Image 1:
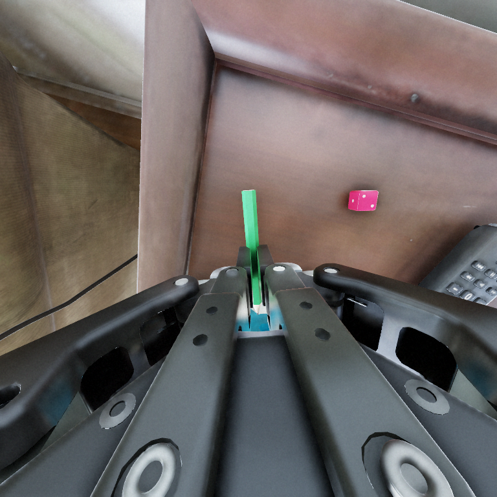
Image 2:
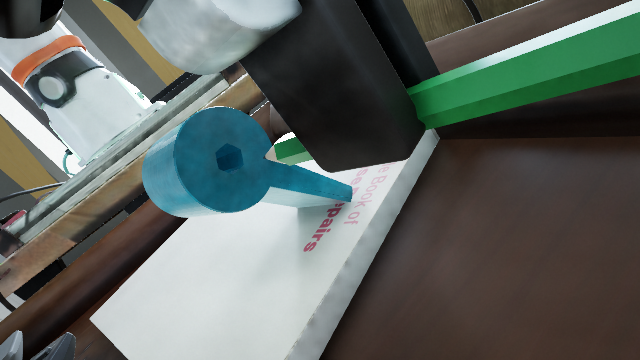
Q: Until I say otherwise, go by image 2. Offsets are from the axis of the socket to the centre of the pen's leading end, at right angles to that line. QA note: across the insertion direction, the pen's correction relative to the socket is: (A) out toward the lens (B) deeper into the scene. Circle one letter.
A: A

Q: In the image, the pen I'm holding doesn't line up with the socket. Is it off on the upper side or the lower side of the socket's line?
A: lower

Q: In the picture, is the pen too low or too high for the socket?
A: It's too low in the picture.
